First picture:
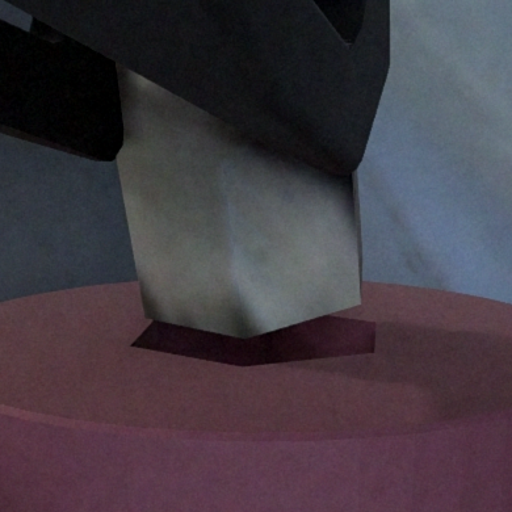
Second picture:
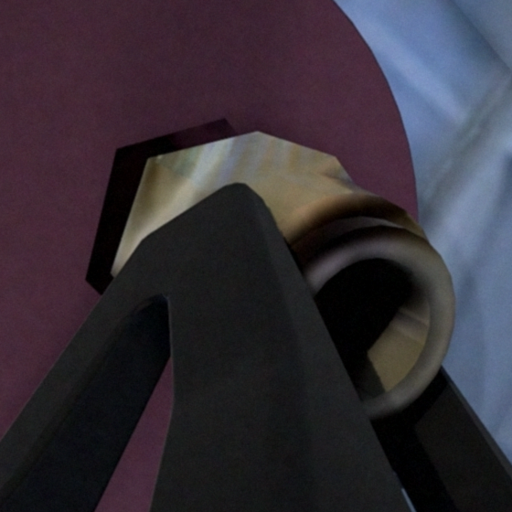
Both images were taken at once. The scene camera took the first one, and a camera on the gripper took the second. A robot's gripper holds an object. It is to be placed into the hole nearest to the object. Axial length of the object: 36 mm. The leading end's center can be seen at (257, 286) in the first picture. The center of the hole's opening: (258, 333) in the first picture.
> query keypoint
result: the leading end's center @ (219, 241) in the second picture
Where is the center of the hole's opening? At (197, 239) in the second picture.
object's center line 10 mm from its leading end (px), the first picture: (248, 208)
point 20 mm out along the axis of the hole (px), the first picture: (259, 169)
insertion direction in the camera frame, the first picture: [-0.01, 0.93, 0.36]
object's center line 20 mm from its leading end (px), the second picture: (291, 285)
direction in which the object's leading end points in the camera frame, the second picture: [-0.43, -0.26, 0.87]
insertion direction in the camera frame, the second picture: [-0.56, -0.07, 0.82]
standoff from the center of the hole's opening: 6.0 mm
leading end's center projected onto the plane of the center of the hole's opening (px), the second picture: (195, 239)
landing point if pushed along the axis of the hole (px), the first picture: (257, 333)
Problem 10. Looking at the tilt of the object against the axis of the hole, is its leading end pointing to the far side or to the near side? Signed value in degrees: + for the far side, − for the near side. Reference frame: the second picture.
7
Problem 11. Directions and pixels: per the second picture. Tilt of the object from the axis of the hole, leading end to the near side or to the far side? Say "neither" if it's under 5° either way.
far side
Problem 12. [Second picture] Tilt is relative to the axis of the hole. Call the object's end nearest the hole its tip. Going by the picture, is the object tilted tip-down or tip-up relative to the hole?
tip-up
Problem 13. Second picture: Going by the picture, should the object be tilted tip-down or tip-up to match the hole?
tip-down
